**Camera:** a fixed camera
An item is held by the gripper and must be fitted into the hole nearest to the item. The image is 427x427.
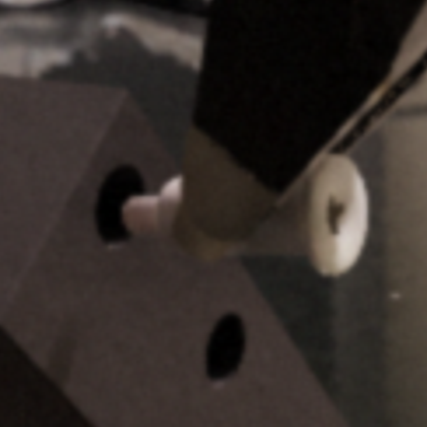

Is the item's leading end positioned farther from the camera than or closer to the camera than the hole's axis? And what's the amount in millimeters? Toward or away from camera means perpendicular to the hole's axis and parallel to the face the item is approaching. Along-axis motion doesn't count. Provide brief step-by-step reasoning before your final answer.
Leading end at [131, 215], hole at [121, 206]
Gap along the axis ≈ 2.7 mm
Pushed straight in, it lands at [108, 211]
Its miss has a component of 11.5 px closer to the camera
Scale that way ≈ 5.9 px/mm
Offset = 11.5 / 5.9 = 1.9 mm
=> 1.9 mm closer
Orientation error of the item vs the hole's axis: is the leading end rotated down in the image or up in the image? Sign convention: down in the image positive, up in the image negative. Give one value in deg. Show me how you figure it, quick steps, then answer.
Leading end at [131, 215]
20 mm back along its center line: [308, 214]
If it were straight, that would be at [310, 243]
The difference has a component of 28.0 px up in the image
At about 10.85 px/mm, that's 28.0 / 10.85 = 2.6 mm
Its back end leans asin(2.6 / 20) = 7° that way, so its leading end points down in the image
=> 7
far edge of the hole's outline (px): [144, 209]
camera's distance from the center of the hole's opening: 15.2 cm
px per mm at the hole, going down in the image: 10.0
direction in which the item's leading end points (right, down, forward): [-0.90, 0.03, 0.43]
